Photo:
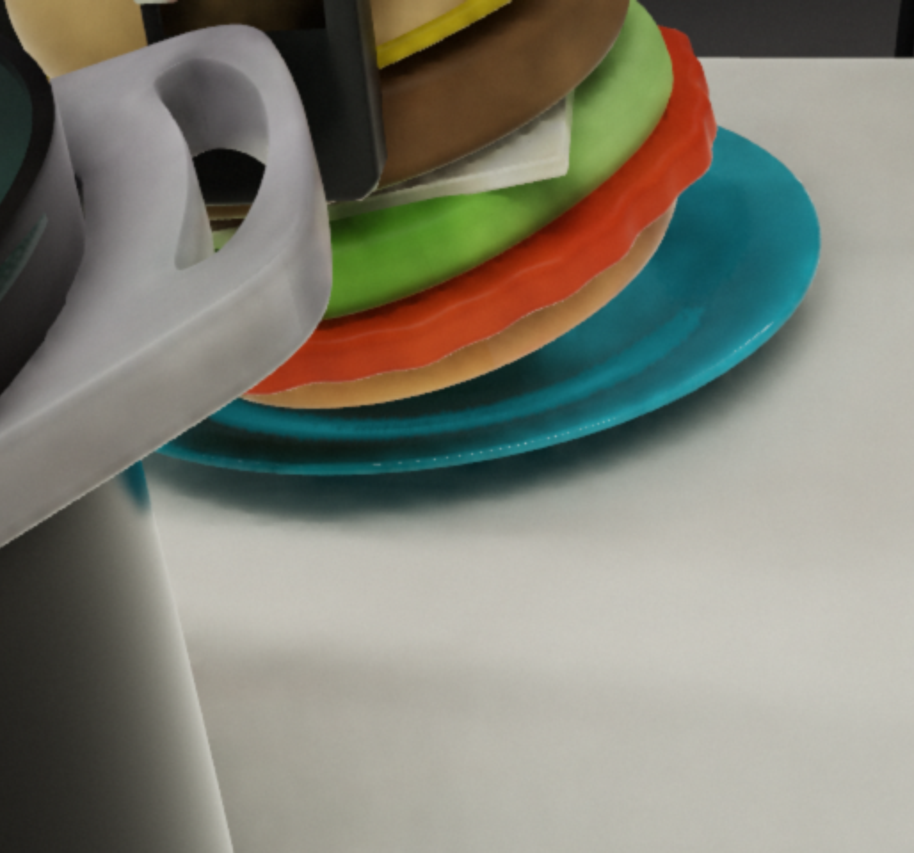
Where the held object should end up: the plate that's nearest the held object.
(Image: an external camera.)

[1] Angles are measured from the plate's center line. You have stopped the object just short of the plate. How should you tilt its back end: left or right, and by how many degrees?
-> Right, 7°

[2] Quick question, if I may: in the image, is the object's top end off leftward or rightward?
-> It is off 7° leftward.

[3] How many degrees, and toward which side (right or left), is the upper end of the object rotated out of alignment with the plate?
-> 7° to the left

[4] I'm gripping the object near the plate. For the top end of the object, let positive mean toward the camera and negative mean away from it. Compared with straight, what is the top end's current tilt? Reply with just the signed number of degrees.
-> 4

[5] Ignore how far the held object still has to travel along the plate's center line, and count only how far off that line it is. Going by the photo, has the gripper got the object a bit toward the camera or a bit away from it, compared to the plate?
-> A bit toward the camera, 16.4 mm.
